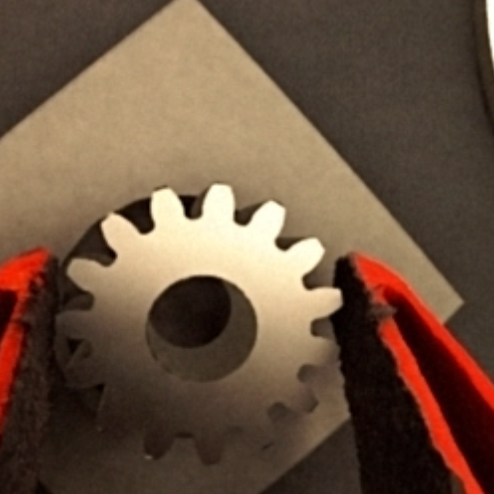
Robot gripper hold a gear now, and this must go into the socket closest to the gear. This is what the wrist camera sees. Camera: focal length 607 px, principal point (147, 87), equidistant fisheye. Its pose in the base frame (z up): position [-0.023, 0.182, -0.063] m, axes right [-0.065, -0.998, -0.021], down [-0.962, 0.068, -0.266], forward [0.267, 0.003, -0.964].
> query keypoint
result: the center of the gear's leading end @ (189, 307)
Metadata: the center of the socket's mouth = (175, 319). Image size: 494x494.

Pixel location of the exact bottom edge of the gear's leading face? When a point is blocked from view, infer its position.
(188, 417)
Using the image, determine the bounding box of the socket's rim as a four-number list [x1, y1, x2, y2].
[51, 195, 299, 438]
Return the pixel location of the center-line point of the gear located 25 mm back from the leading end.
(202, 328)
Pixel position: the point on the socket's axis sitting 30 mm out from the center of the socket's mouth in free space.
(180, 343)
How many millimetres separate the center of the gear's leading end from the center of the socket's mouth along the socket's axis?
Hard to tell when looking along the axis: about 0 to 10 mm. A look from the side would help.
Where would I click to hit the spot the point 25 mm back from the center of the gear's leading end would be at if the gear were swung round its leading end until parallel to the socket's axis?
(197, 323)
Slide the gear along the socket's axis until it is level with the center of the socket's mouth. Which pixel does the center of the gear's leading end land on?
(189, 306)
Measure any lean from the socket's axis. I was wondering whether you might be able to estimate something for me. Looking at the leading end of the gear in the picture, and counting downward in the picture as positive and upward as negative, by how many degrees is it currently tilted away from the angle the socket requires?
-2°
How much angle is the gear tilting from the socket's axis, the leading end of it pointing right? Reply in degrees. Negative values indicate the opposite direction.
-1
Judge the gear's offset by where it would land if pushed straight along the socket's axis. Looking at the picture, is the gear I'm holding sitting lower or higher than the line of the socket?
higher
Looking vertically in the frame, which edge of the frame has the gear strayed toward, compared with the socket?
The top edge
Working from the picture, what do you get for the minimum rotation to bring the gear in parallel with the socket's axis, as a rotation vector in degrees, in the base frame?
[-1, 2, 0]
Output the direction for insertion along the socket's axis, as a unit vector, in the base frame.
[0.00, 0.00, -1.00]
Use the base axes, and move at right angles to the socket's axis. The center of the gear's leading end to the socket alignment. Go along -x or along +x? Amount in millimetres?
-x, 2.2 mm
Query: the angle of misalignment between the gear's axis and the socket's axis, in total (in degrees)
2°
